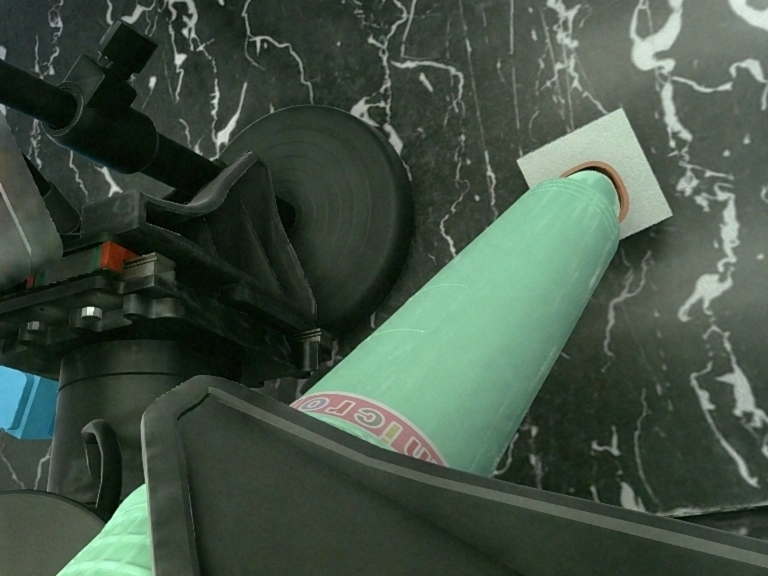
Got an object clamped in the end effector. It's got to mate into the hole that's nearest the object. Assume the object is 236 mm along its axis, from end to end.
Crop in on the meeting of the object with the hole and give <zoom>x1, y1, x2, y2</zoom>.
<zoom>490, 120, 670, 300</zoom>
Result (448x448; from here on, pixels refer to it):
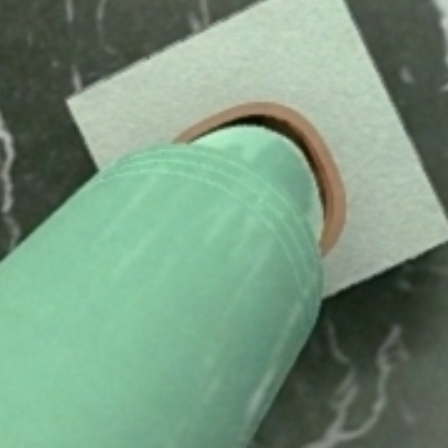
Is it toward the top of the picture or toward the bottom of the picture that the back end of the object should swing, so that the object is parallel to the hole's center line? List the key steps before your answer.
Leading end at (254, 187)
50 mm back along its center line: (156, 311)
If it were straight, that would be at (276, 199)
The difference has a component of 115.2 px toward the bottom of the picture
At about 8.96 px/mm, that's 115.2 / 8.96 = 12.9 mm
Its back end leans asin(12.9 / 50) = 15° that way, so its leading end points toward the top of the picture
Final answer: Up
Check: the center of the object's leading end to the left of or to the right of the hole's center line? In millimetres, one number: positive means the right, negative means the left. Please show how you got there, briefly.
Leading end at (254, 187), hole at (248, 198)
Gap along the axis ≈ 13.6 mm
Pushed straight in, it lands at (249, 184)
Its miss has a component of 0.9 px to the right
Scale that way ≈ 7.29 px/mm
Offset = 0.9 / 7.29 = 0.1 mm
Final answer: 0.1
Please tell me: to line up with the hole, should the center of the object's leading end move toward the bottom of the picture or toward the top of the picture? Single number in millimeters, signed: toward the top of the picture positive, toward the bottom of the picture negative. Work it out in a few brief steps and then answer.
Leading end at (254, 187), hole at (248, 198)
Gap along the axis ≈ 13.6 mm
Pushed straight in, it lands at (249, 184)
Its miss has a component of 13.8 px toward the top of the picture
Scale that way ≈ 7.11 px/mm
Offset = 13.8 / 7.11 = 1.9 mm
Final answer: -1.9
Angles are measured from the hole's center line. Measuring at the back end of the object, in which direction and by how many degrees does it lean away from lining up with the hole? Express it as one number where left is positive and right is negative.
+14°
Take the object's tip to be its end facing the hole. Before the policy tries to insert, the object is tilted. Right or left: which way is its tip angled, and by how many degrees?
Right, 14 degrees
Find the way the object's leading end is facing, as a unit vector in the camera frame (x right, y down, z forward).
[0.44, -0.38, 0.81]
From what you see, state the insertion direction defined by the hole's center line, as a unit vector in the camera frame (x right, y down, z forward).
[0.21, -0.14, 0.97]
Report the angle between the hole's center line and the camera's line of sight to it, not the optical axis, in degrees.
3°
